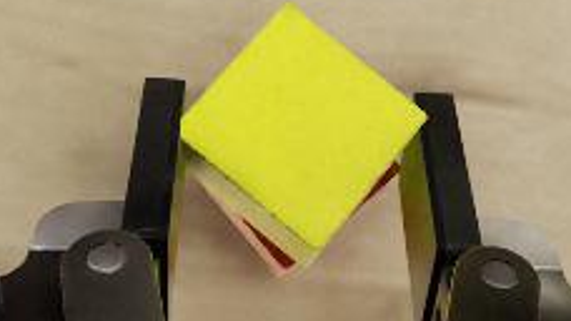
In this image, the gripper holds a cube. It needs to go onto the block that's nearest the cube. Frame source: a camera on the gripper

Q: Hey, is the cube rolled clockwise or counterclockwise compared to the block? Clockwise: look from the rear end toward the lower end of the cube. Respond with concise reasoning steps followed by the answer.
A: Across its lower end, its midline runs from [230, 107] to [354, 209]
Matched to the block, that would run from [240, 97] to [344, 219]
So it's rolled about 10° counterclockwise
So: Counterclockwise
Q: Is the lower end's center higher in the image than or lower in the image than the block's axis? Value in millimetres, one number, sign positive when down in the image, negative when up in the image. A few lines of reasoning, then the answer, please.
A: Lower end at [291, 158], block at [293, 158]
Gap along the axis ≈ 1.1 mm
Pushed straight on, it lands at [291, 159]
Its miss has a component of 1.0 px down in the image
Scale that way ≈ 5.31 px/mm
Offset = 1.0 / 5.31 = 0.2 mm
So: +0.2
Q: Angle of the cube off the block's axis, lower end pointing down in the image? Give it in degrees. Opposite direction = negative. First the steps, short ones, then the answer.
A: Lower end at [291, 158]
20 mm back along its center line: [298, 134]
If it were straight, that would be at [297, 139]
The difference has a component of 4.9 px up in the image
At about 5.9 px/mm, that's 4.9 / 5.9 = 0.8 mm
Its rear end leans asin(0.8 / 20) = 2° that way, so its lower end points down in the image
So: +2
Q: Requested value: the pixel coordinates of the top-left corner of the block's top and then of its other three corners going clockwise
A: [180, 146], [301, 49], [404, 168], [285, 272]
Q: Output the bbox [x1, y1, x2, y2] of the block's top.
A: [180, 49, 404, 272]
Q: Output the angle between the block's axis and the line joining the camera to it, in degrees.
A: 9 deg
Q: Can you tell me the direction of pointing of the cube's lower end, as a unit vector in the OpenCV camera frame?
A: [-0.10, 0.26, 0.96]
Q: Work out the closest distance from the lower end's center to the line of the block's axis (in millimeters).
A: 0.4 mm
